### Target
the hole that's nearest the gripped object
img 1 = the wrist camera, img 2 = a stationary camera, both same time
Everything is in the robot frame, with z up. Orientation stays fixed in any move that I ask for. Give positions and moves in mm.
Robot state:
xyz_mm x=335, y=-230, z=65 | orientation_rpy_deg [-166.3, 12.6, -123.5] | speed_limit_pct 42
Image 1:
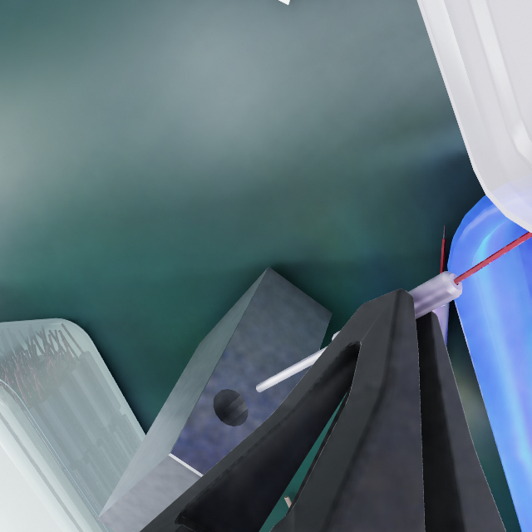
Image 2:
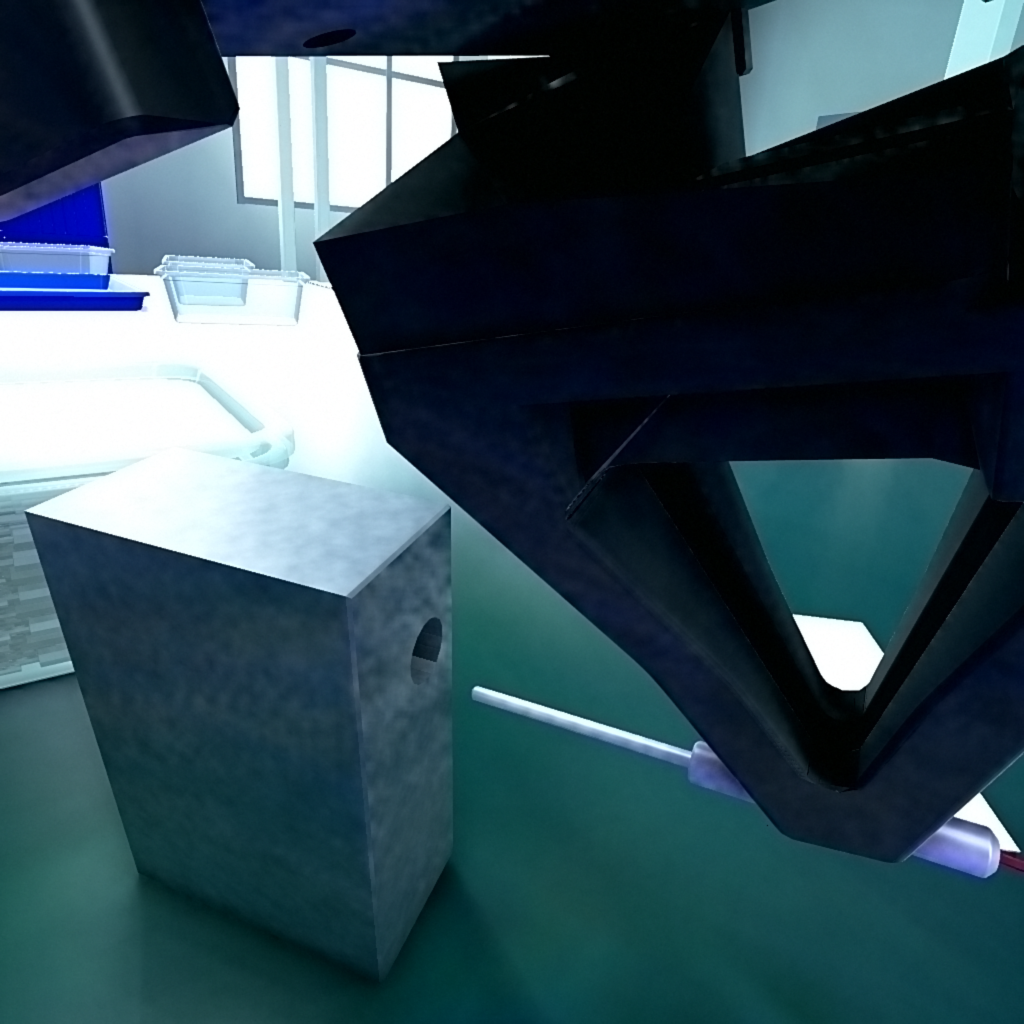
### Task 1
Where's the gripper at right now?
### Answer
x=335, y=-230, z=65
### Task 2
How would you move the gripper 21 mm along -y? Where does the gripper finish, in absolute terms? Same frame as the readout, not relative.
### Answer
x=335, y=-251, z=65
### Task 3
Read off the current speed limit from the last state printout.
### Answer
42%
